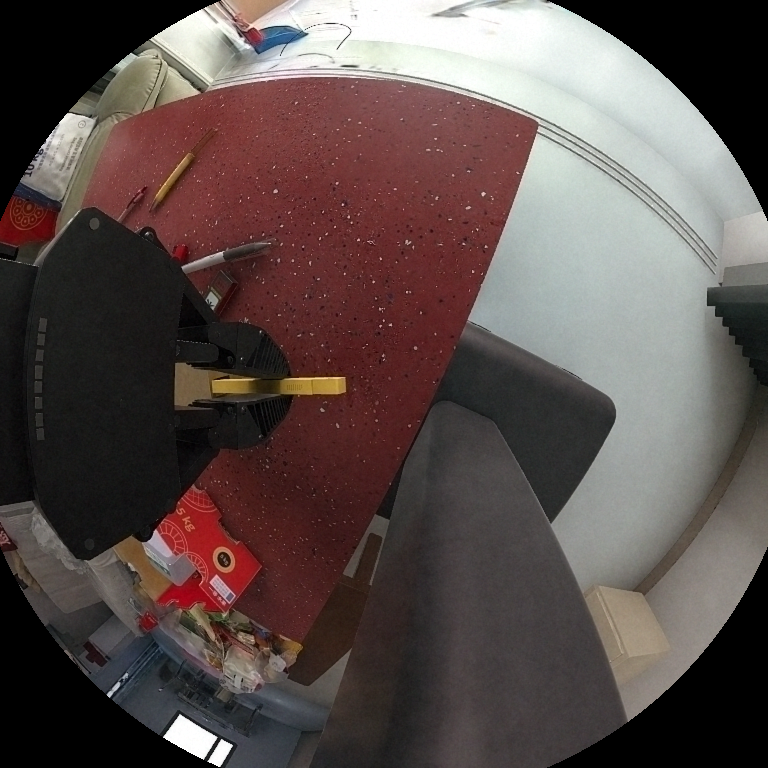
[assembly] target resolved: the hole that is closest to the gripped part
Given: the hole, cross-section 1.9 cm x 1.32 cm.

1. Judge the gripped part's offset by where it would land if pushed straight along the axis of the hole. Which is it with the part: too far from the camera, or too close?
Too close to the camera, 6.3 mm.

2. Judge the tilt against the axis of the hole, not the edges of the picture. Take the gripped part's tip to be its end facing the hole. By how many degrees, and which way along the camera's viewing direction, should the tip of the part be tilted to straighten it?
6° toward the camera
